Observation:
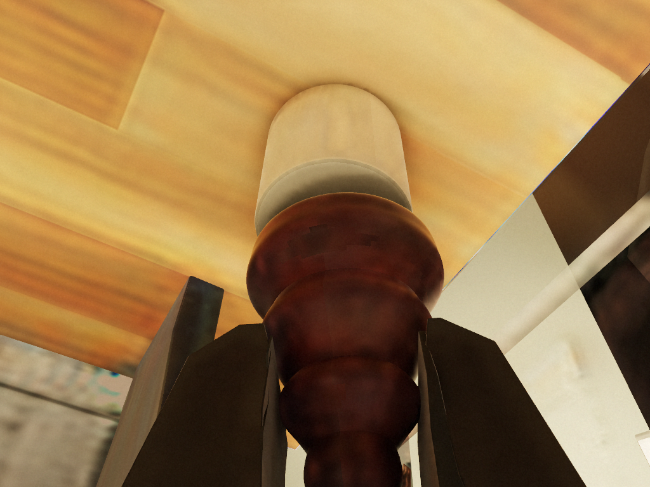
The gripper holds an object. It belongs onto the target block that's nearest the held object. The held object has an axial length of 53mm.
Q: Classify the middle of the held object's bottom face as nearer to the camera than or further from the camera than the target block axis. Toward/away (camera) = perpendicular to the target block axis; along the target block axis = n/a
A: further
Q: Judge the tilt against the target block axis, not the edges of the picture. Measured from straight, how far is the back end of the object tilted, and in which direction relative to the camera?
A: 7°, away from the camera
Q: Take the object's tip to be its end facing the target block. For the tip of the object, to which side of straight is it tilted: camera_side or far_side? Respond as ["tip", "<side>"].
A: ["tip", "camera_side"]
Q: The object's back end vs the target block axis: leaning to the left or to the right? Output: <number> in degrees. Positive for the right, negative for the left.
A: 1
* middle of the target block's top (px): (333, 228)
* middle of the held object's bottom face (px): (343, 250)
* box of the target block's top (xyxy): [253, 160, 413, 287]
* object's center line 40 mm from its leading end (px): (352, 464)
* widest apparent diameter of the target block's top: 160 px
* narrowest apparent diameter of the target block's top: 126 px
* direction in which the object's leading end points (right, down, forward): [-0.01, -0.72, 0.70]
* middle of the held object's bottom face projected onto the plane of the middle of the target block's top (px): (343, 242)
